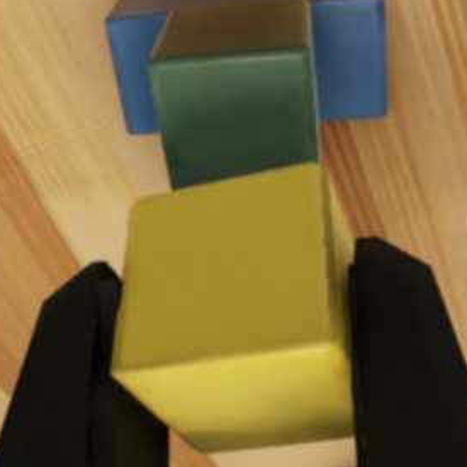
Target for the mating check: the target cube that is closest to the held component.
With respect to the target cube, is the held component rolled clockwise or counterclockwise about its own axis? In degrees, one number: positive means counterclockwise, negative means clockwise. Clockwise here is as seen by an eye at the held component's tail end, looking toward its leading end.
11
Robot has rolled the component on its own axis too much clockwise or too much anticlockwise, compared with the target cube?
anticlockwise
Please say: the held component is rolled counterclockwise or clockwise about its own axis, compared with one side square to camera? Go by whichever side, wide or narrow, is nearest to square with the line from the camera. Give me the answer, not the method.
counterclockwise
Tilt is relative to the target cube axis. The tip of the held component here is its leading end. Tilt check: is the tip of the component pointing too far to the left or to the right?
left
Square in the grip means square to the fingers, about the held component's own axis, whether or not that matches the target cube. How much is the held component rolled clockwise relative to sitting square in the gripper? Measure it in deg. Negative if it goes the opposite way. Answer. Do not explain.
-6
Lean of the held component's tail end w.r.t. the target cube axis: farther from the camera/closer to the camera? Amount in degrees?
farther, 18°
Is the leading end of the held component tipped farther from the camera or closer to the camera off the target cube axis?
closer
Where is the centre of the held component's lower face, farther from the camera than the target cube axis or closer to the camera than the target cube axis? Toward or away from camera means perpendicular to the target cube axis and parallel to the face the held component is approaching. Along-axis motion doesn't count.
farther
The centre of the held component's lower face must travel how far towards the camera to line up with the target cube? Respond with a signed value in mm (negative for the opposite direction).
3.7
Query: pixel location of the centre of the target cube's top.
(236, 131)
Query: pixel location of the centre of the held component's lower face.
(254, 237)
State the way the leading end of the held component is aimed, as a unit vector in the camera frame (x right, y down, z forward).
[-0.01, -0.81, 0.59]
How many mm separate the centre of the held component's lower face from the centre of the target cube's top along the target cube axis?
27.0 mm
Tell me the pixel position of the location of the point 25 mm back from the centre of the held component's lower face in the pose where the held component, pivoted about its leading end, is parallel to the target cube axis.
(246, 350)
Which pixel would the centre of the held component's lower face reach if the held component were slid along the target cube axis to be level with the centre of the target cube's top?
(261, 151)
